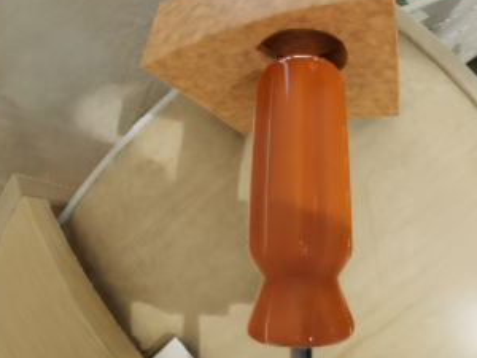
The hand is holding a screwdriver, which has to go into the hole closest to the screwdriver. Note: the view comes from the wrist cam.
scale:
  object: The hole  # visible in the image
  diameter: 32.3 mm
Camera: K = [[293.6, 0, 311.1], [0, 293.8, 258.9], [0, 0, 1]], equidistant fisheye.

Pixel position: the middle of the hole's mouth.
[300, 58]
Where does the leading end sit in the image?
[300, 77]
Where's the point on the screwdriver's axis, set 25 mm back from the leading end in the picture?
[300, 134]
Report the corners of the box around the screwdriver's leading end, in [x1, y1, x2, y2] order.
[263, 51, 339, 99]
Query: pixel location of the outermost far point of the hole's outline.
[300, 82]
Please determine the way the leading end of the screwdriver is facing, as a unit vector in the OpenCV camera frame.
[-0.01, -0.99, 0.11]
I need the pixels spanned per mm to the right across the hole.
2.9
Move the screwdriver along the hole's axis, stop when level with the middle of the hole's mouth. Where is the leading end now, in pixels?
[300, 68]
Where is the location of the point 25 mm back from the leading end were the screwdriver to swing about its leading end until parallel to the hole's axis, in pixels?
[301, 138]
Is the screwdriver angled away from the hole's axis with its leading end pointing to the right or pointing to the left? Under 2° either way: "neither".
neither
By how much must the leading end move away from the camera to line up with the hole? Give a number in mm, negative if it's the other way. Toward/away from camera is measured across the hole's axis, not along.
-6
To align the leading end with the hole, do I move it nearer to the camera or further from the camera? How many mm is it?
6 mm nearer
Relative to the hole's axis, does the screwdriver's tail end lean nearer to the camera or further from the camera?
nearer
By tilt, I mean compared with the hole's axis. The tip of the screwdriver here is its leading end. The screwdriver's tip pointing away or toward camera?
away
